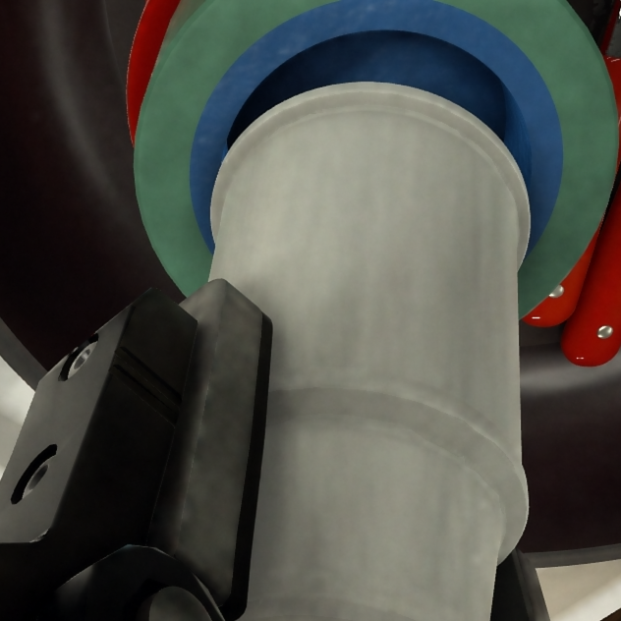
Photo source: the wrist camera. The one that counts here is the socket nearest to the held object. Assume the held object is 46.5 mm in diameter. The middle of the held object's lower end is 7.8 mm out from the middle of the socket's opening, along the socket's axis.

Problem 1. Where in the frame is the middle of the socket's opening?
[375, 185]
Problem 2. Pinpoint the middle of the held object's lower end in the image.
[367, 223]
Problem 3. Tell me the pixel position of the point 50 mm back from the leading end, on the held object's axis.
[342, 501]
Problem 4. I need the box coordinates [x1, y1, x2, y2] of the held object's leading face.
[213, 80, 529, 336]
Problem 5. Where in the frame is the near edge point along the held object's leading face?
[338, 81]
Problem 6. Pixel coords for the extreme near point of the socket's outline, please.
[349, 33]
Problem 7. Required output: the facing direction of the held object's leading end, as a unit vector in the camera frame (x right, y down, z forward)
[0.11, -0.67, 0.73]
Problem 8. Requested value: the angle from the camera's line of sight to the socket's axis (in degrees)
27°
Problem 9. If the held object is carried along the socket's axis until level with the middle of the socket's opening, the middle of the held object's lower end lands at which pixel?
[363, 199]
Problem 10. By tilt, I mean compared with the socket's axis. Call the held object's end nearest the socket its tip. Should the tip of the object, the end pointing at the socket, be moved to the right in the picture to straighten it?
No
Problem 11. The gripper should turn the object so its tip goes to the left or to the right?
So the tip goes to the left.
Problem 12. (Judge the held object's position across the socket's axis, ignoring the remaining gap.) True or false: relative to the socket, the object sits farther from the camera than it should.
True
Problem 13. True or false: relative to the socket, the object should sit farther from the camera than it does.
False
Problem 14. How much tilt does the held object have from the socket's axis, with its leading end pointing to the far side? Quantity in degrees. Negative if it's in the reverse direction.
-6
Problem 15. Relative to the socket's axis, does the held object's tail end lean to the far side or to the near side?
Far side
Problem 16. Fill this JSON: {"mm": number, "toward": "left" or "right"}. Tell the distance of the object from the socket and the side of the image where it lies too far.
{"mm": 2, "toward": "left"}
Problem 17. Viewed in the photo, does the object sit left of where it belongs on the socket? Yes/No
Yes
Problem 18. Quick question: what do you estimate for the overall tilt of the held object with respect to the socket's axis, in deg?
10°
